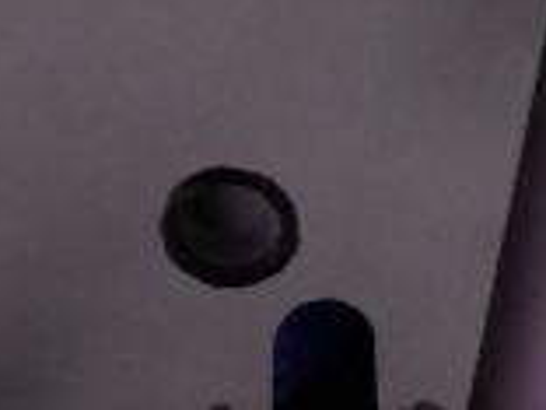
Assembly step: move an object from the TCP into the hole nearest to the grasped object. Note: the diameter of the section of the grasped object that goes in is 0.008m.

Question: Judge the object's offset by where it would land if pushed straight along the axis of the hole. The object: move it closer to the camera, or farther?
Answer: Farther
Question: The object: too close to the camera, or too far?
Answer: Too close
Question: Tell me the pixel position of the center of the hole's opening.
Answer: [229, 228]
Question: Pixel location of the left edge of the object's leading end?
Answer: [273, 338]
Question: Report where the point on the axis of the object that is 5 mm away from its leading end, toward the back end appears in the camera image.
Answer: [324, 379]
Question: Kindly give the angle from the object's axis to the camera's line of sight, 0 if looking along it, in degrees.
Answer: 35.0
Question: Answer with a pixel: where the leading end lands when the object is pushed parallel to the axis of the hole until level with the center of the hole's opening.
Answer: [320, 173]
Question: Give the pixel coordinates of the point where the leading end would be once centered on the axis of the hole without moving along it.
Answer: [221, 400]
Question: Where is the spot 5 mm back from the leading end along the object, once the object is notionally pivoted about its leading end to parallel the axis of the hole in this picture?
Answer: [325, 379]
